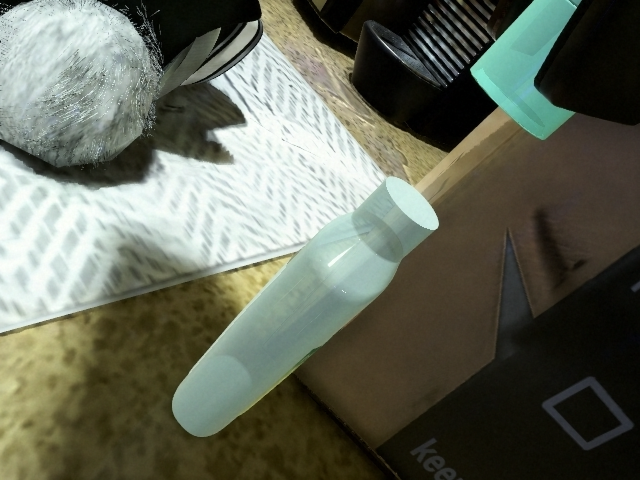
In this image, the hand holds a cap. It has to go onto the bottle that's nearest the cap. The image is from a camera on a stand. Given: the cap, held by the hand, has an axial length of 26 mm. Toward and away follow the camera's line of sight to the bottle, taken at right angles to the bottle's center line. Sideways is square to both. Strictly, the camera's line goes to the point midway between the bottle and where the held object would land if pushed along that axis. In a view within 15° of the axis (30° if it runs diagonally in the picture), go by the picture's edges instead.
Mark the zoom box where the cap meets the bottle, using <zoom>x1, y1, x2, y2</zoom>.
<zoom>370, 70, 590, 290</zoom>
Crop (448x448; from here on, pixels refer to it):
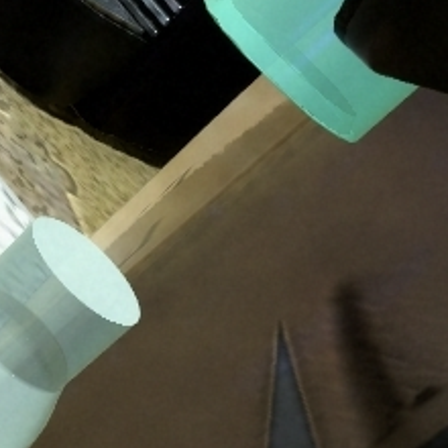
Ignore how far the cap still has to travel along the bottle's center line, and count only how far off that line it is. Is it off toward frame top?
Yes
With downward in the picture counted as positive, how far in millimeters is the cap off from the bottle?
-1.2 mm
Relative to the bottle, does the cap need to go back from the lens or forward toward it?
Forward toward the lens, 2.1 mm.
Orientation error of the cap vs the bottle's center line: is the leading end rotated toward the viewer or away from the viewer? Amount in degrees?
0°
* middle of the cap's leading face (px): (277, 70)
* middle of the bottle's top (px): (86, 269)
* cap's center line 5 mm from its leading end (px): (315, 34)
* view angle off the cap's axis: 84°
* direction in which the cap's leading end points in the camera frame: [-0.59, 0.62, 0.52]
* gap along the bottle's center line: 30.4 mm
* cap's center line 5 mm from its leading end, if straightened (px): (315, 34)
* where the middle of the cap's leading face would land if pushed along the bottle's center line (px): (84, 258)
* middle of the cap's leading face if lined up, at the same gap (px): (284, 79)
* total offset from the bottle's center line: 2.4 mm
